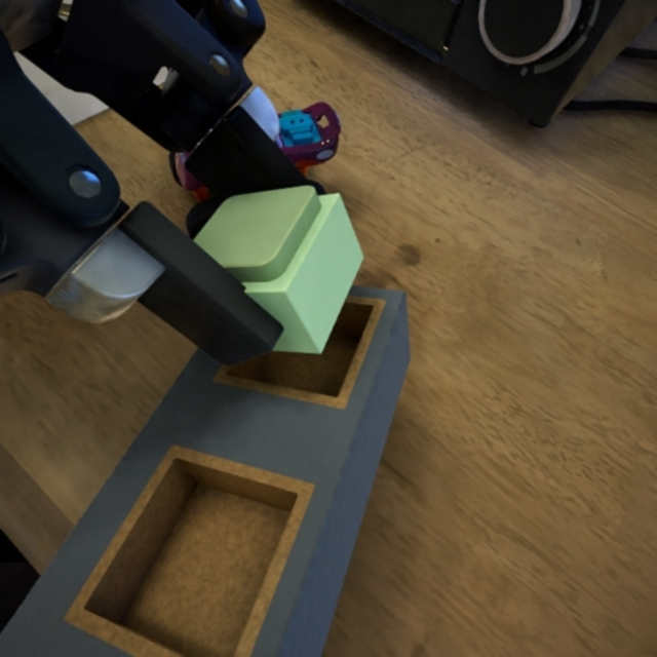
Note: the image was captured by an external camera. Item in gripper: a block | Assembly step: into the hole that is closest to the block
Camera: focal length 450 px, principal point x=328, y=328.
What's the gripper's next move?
Swing the block's tail end 10° right and 3° to the near side, pivoting on its leading end. Then push it straight in.

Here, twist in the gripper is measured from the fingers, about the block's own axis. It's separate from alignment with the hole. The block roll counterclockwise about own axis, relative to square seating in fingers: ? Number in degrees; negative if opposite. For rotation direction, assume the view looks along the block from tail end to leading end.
1
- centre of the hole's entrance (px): x=302, y=339
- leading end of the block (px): x=289, y=301
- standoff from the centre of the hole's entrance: 1.5 cm
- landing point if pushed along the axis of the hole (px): x=301, y=339
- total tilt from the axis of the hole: 10°
